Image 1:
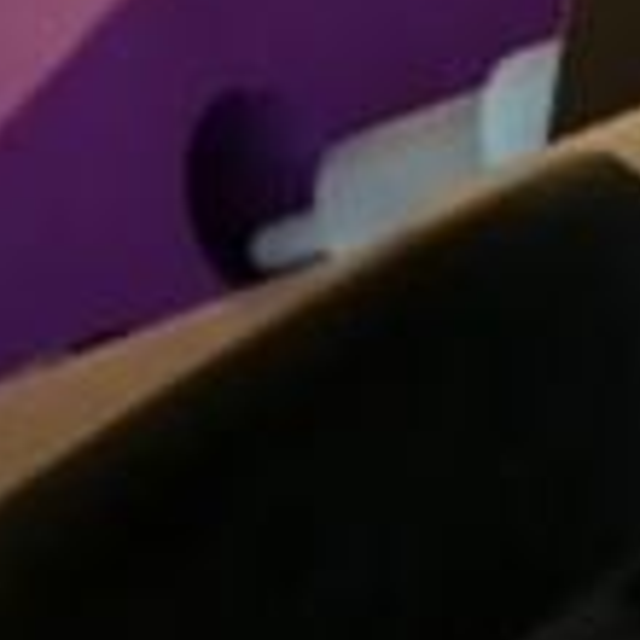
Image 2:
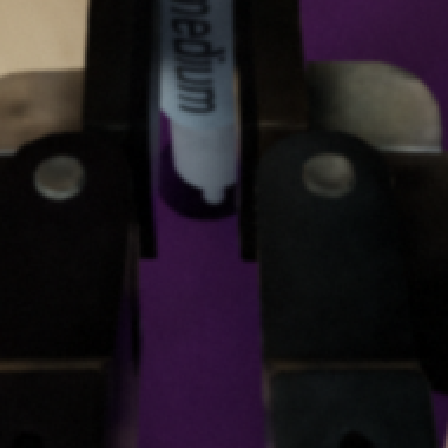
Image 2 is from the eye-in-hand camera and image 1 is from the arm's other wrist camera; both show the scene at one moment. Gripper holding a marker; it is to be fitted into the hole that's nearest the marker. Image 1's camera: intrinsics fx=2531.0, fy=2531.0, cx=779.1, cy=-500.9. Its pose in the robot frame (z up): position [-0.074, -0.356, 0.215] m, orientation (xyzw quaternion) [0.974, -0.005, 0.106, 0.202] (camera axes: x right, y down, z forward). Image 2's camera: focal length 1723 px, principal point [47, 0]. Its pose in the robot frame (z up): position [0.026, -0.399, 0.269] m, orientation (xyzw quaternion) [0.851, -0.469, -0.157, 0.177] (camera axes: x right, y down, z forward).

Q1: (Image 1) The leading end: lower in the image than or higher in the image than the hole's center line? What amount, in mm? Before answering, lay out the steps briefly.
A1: Leading end at [256, 252], hole at [266, 193]
Gap along the axis ≈ 0.2 mm
Pushed straight in, it lands at [254, 253]
Its miss has a component of 53.8 px toward the bottom of the picture
Scale that way ≈ 16.21 px/mm
Offset = 53.8 / 16.21 = 3.3 mm
=> Lower, 3.3 mm
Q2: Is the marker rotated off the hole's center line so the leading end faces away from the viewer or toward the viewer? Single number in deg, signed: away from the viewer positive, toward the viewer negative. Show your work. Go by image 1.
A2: If it were straight, the marker would be seen about 46° from end-on
It's seen about 50° from end-on
Its rear end leans 50 - 46 = 4° away from the viewer, so its leading end points toward the viewer
=> -4
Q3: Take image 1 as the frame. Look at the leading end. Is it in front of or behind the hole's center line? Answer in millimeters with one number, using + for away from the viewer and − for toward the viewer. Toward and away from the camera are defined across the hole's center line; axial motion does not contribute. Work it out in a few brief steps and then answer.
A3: Image 1: leading end at [256, 252], hole at [266, 193]
Image 2: leading end at [214, 199], hole at [208, 173]
Let g be the gap along the axis, d the offset away from image 1's camera, and s the offset downward in image 1
s ≈ 3.3 mm
In image 1 it looks -1.5 mm out along the axis: 0.73 g + 0.68 d - 0.01 s = -1.5
In image 2 it looks 0.4 mm across the axis (right is positive): 0.75 d + 0.66 s = 0.4
Solving: g = 0.2 mm, d = -2.4 mm
=> -2.4
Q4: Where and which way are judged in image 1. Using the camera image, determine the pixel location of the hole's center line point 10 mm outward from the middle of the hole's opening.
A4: [382, 154]
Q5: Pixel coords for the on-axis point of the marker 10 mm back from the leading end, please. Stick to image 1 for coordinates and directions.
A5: [379, 209]
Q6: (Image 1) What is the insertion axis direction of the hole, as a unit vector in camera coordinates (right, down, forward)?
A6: [-0.81, 0.36, 0.46]
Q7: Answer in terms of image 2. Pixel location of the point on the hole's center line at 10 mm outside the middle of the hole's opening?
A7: [202, 130]
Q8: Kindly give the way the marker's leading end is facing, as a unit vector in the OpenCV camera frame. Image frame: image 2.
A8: [0.11, 0.66, 0.75]
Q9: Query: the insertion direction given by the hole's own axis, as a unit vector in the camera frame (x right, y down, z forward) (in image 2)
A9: [0.14, 0.61, 0.78]
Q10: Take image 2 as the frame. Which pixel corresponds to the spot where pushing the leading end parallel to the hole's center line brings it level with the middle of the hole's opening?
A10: [214, 200]
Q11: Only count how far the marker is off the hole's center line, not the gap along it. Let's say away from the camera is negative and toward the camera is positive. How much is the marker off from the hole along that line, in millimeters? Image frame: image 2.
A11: +4.1 mm
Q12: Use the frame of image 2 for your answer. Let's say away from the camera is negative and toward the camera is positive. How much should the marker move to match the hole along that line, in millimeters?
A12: -4.1 mm
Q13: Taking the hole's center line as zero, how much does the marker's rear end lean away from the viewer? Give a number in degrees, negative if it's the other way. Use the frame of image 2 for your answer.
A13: 3
